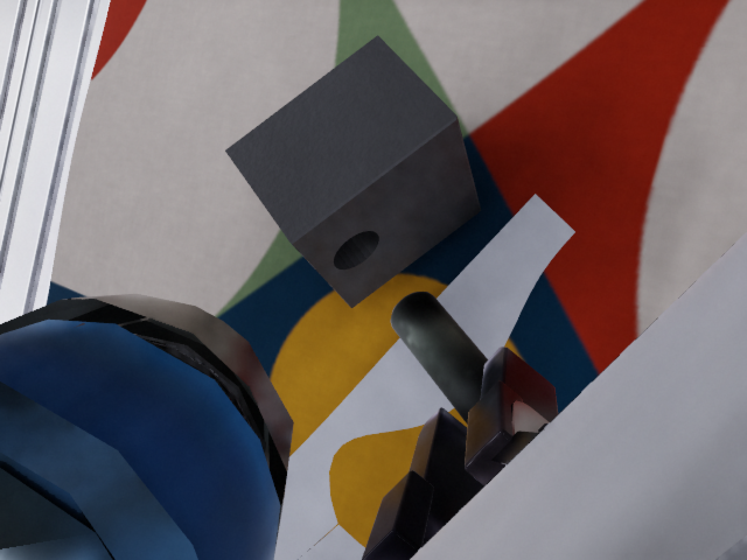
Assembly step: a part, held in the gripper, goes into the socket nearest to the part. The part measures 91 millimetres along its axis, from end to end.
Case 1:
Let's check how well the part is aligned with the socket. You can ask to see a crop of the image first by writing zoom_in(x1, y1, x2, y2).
zoom_in(270, 130, 580, 440)
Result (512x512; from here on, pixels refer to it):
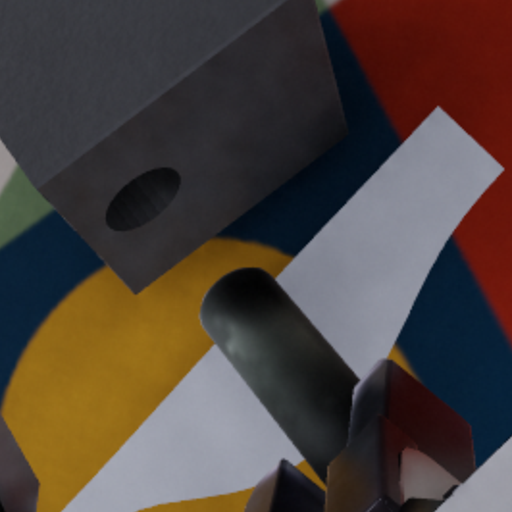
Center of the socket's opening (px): [143, 200]
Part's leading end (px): [223, 285]
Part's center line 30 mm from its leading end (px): [324, 409]
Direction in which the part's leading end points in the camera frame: [-0.53, -0.67, 0.52]
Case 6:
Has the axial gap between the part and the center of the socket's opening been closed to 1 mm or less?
No
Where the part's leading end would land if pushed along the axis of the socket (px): [155, 196]
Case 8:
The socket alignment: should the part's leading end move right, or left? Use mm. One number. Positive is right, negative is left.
-2
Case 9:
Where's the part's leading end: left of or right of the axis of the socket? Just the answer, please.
Right
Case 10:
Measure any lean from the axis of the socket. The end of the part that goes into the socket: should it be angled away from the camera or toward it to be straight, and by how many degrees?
Toward the camera, 5°
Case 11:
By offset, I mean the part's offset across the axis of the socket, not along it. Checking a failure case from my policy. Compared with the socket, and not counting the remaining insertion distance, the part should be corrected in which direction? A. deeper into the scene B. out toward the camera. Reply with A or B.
B
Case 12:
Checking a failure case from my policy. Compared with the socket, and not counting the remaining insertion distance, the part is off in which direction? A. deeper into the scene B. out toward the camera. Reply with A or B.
A
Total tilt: 5 degrees
